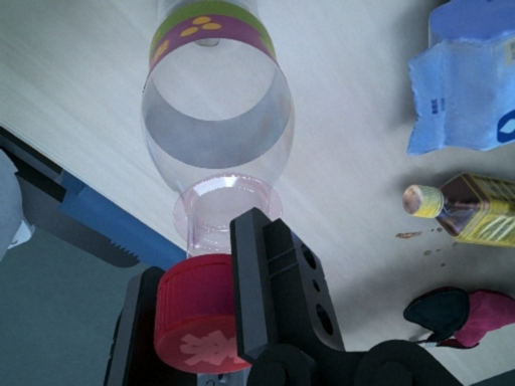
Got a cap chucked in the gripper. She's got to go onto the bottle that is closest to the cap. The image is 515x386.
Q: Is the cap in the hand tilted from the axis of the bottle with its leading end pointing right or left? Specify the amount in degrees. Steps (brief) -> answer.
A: Leading end at (215, 289)
10 mm back along its center line: (216, 324)
If it were straight, that would be at (217, 323)
The difference has a component of 1.1 px left
At about 4.17 px/mm, that's 1.1 / 4.17 = 0.3 mm
Its tail end leans asin(0.3 / 10) = 2° that way, so its leading end points right
So: right, 2°
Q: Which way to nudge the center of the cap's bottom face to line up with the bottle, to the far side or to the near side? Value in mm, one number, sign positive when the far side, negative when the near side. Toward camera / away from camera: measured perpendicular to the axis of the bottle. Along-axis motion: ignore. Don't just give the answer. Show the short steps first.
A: Leading end at (215, 289), bottle at (232, 256)
Gap along the axis ≈ 8.4 mm
Pushed straight on, it lands at (214, 263)
Its miss has a component of 5.6 px to the far side
Scale that way ≈ 2.32 px/mm
Offset = 5.6 / 2.32 = 2.4 mm
So: -2.4
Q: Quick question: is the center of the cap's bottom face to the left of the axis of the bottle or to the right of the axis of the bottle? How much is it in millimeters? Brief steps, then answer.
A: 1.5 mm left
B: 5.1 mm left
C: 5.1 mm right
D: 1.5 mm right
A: Leading end at (215, 289), bottle at (232, 256)
Gap along the axis ≈ 8.4 mm
Pushed straight on, it lands at (214, 263)
Its miss has a component of 18.6 px left
Scale that way ≈ 3.65 px/mm
Offset = 18.6 / 3.65 = 5.1 mm
So: B
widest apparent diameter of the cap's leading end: 114 px
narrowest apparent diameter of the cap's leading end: 66 px
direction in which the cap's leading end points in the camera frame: [-0.10, -0.67, 0.74]
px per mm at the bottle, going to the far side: 2.3
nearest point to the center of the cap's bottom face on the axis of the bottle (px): (235, 281)
